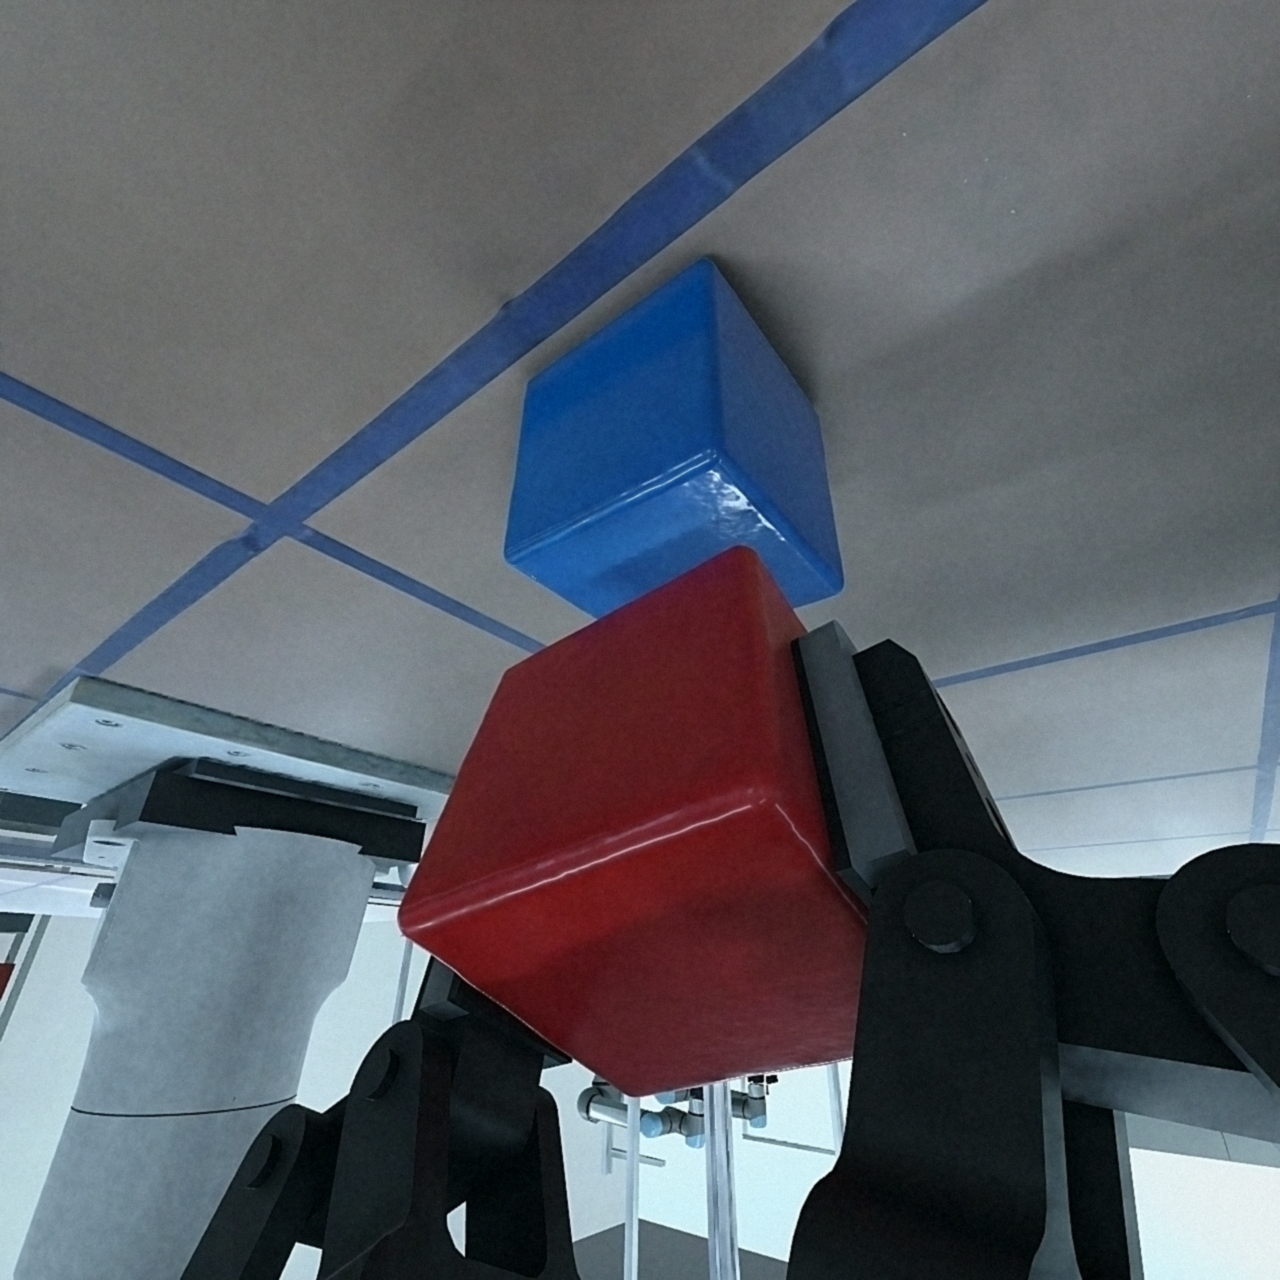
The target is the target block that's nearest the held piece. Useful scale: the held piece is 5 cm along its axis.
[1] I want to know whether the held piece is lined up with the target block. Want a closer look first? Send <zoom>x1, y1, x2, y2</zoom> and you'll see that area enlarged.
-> <zoom>190, 330, 980, 1120</zoom>
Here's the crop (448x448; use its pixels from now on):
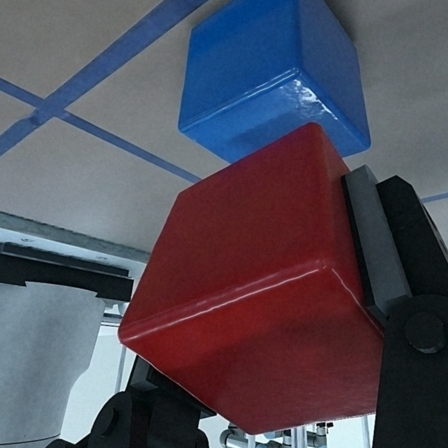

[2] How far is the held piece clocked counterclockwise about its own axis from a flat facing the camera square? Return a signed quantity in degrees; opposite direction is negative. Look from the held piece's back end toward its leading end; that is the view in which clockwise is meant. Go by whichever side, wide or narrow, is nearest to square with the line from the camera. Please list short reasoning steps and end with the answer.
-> Across its leading end, its midline runs from (223, 240) to (357, 181)
Square to the camera, that would run from (208, 209) to (364, 218)
So it's rolled about 34° counterclockwise
Answer: 34

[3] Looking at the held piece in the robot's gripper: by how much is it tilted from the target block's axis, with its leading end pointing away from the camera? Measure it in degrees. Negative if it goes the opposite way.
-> 28

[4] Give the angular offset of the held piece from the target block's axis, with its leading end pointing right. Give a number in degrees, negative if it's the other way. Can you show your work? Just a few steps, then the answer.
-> Leading end at (285, 213)
30 mm back along its center line: (281, 292)
If it were straight, that would be at (287, 315)
The difference has a component of 5.7 px left
At about 3.86 px/mm, that's 5.7 / 3.86 = 1.5 mm
Its back end leans asin(1.5 / 30) = 3° that way, so its leading end points right
Answer: 3

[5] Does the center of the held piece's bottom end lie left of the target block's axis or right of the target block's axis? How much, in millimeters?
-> Right, 2.4 mm

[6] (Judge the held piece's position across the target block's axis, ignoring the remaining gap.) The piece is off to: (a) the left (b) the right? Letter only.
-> b
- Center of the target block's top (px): (276, 143)
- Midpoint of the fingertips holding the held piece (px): (277, 247)
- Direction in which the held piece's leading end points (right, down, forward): [0.10, -0.56, 0.82]
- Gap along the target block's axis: 26.0 mm
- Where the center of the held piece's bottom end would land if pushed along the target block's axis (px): (283, 143)
